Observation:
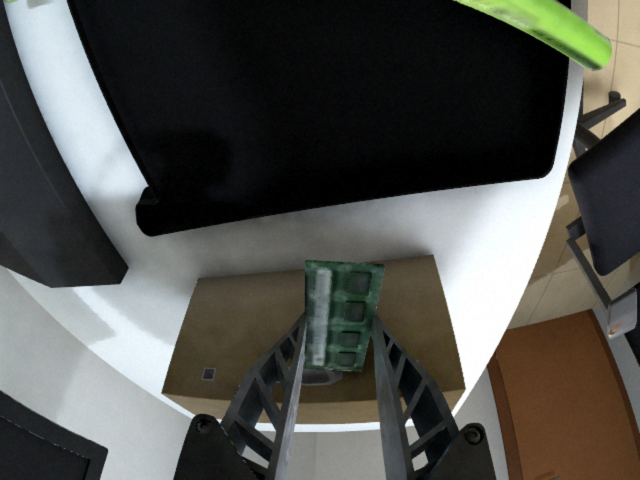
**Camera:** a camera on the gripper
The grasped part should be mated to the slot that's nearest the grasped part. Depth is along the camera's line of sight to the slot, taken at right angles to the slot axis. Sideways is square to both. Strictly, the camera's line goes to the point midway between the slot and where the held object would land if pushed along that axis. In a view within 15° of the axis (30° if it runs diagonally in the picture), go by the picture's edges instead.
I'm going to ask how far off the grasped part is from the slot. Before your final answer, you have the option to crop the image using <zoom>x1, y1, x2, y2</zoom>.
<zoom>200, 200, 410, 410</zoom>
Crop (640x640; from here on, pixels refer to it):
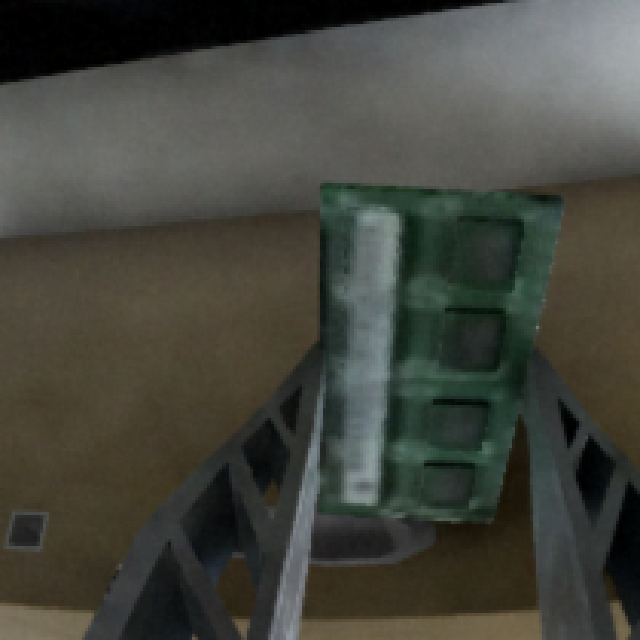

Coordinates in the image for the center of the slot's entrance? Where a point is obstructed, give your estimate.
[312, 535]

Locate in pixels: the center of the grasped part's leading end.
[404, 517]

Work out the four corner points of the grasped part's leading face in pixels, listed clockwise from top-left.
[317, 509], [491, 518], [491, 523], [317, 514]

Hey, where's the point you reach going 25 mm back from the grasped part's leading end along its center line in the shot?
[417, 422]

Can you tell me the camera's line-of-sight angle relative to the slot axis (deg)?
26

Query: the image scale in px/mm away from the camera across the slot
5.2

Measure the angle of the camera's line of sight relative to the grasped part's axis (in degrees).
34

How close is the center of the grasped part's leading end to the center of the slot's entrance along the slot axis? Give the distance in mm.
5.6 mm

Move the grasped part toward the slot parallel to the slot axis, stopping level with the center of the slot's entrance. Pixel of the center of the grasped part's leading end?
[410, 530]

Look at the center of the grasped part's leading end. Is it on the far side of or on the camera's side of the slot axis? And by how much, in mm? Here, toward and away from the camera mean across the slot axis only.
7.3 mm to the camera's side

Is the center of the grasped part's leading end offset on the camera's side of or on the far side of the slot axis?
Camera's side

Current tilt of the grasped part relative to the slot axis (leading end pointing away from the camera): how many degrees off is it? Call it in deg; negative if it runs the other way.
-4
